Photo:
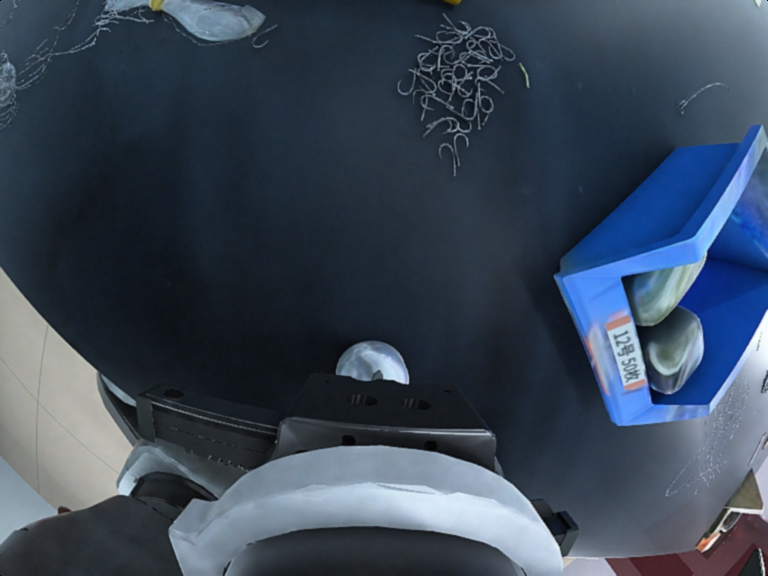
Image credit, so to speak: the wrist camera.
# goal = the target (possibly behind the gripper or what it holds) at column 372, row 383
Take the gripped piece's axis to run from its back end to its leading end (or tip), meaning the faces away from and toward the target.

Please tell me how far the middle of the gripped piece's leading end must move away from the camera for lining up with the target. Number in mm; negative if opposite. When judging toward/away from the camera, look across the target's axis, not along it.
3
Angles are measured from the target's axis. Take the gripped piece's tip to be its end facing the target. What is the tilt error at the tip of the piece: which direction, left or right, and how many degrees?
Right, 7.0°
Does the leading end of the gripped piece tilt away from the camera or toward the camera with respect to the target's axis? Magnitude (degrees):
1.2° away
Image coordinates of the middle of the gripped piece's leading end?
[374, 386]
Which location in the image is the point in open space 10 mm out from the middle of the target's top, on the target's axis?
[374, 393]
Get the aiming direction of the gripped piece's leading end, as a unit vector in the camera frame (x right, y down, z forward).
[0.01, -0.21, 0.98]
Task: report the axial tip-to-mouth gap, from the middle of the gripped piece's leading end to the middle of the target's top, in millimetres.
8
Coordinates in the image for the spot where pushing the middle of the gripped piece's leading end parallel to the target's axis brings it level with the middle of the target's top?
[373, 379]
